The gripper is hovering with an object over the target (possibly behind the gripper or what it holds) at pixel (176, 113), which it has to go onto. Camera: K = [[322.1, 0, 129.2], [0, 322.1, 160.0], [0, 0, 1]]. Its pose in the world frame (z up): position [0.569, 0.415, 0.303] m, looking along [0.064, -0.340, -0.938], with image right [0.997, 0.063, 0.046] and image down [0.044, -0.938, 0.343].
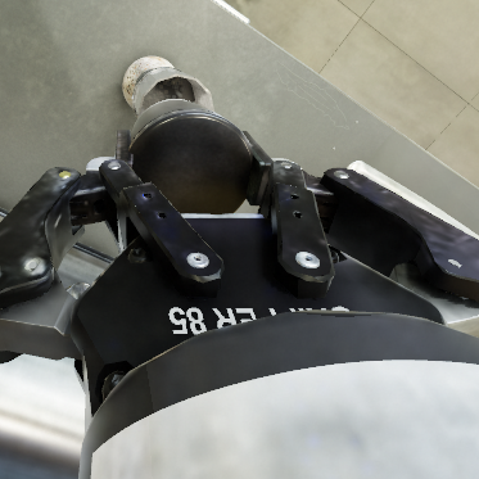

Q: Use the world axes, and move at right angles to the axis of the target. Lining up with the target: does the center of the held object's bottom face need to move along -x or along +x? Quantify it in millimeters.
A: 4.7 mm +x
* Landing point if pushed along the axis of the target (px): (167,131)

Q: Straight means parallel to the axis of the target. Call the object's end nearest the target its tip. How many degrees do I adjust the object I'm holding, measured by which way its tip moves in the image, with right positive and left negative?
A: -2.1°

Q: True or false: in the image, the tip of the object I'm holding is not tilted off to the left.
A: True
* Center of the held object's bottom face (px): (172,140)
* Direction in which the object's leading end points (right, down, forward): [-0.01, -0.38, 0.93]
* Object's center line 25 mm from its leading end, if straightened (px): (181,154)

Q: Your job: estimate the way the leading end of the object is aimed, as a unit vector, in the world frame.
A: [0.03, 0.04, -1.00]

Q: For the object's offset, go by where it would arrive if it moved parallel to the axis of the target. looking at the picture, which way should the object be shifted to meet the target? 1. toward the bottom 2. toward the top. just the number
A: 2

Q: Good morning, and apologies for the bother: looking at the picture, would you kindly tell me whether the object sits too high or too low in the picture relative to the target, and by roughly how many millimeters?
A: Too low, by 11.9 mm

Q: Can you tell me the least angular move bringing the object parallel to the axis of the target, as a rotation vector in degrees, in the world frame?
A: [-2, 2, 0]

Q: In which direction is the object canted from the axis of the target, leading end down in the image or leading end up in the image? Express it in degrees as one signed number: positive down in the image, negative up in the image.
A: -2.1
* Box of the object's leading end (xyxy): [130, 98, 215, 179]
